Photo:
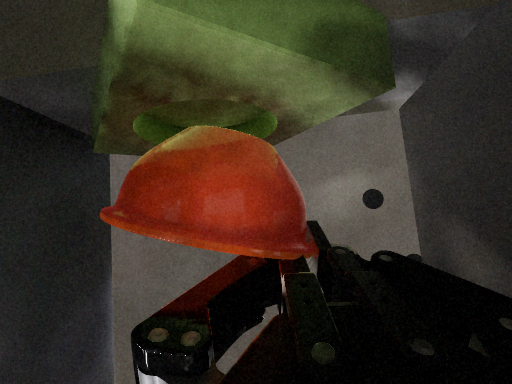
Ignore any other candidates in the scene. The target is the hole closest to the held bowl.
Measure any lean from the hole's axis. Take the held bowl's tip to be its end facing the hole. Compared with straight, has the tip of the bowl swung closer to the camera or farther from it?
closer
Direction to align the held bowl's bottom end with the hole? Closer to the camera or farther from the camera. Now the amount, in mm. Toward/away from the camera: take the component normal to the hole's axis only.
7.8 mm farther
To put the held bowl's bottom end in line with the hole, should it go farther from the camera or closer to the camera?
farther
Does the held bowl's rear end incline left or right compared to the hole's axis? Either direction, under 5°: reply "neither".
left
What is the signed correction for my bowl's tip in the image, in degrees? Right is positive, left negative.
-15°
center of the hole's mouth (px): x=208, y=130
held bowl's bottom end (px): x=230, y=140
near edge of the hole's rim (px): x=202, y=99
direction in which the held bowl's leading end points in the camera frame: [0.19, -0.98, 0.07]
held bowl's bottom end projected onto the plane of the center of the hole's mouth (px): x=229, y=124
